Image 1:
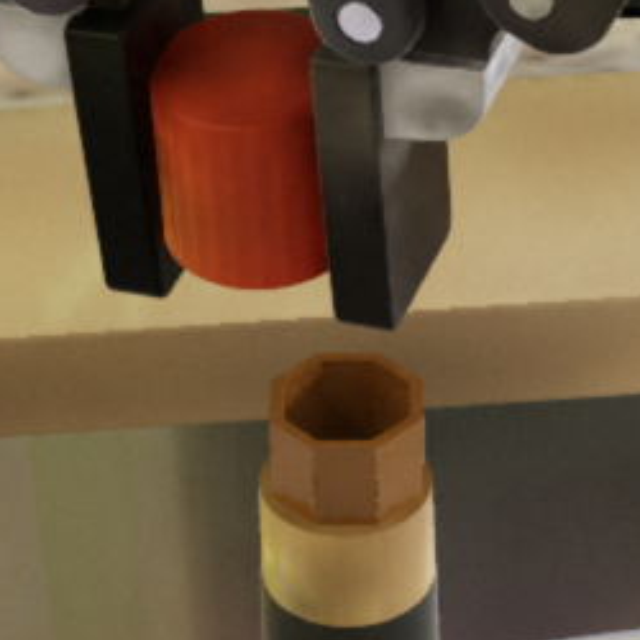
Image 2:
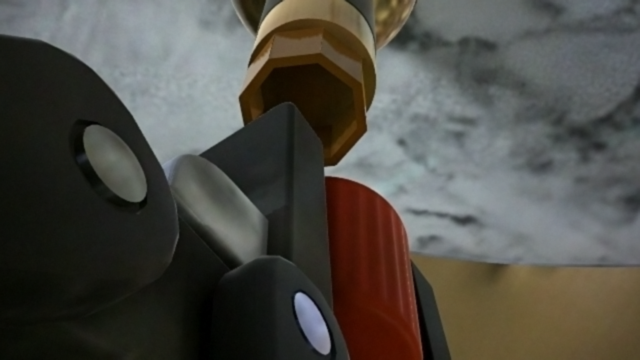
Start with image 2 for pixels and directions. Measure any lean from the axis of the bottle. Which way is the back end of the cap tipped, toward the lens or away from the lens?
Toward the lens
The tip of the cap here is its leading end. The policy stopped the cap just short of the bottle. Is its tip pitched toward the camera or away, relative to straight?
Its tip is pitched away from the camera.
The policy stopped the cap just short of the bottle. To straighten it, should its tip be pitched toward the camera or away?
Its tip should be pitched toward the camera.
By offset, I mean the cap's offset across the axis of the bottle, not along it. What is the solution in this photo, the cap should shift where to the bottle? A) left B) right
A
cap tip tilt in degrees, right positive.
-4
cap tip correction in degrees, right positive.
4
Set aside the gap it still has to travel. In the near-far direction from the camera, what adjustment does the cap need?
Move it nearer the camera.
